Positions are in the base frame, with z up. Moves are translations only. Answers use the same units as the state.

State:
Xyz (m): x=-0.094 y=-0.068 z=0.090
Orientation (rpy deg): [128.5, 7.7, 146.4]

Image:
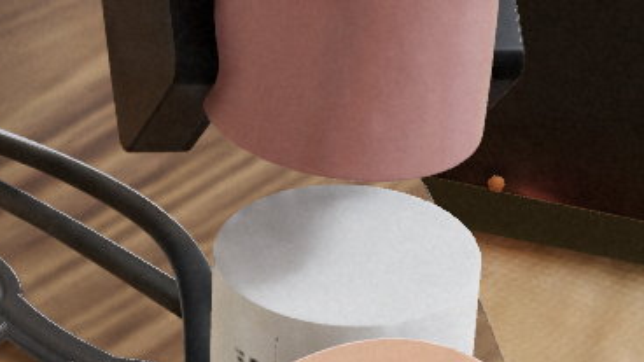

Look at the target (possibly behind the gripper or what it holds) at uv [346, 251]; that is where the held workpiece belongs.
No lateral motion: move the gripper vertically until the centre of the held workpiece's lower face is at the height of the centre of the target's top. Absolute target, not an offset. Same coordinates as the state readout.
x=-0.094 y=-0.068 z=0.076

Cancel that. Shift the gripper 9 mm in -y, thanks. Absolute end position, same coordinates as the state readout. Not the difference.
x=-0.094 y=-0.077 z=0.090

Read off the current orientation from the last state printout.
[128.5, 7.7, 146.4]
